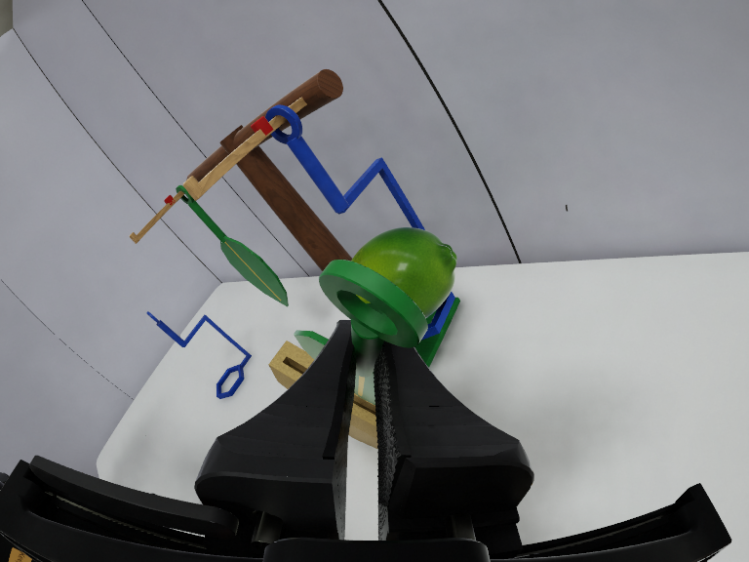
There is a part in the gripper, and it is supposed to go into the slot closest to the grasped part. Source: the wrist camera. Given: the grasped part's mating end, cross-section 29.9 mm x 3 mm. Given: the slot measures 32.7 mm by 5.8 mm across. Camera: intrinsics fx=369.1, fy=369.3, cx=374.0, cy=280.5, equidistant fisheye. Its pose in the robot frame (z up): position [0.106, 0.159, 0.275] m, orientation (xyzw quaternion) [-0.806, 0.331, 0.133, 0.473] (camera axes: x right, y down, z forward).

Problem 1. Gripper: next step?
Tilt the part's tail end 12.2° farther from the camera, pivoting on its leading end. Twist it 3.8° counterclockwise, as seen from its tail end. Move the part 2.5 mm closer to the camera. Then slide it straight in.
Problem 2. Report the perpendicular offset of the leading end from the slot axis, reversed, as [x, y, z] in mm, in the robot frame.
[-1.7, -1.8, -0.5]
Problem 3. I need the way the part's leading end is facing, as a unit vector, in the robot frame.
[-0.21, 0.66, -0.72]
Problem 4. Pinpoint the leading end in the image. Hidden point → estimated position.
(361, 395)
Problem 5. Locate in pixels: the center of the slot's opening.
(360, 402)
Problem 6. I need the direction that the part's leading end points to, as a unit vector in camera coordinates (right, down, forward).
[-0.05, 0.40, 0.91]
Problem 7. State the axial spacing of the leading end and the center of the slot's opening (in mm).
8.3
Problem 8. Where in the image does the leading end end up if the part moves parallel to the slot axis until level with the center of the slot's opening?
(361, 399)
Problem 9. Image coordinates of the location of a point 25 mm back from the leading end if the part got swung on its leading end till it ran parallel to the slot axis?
(361, 383)
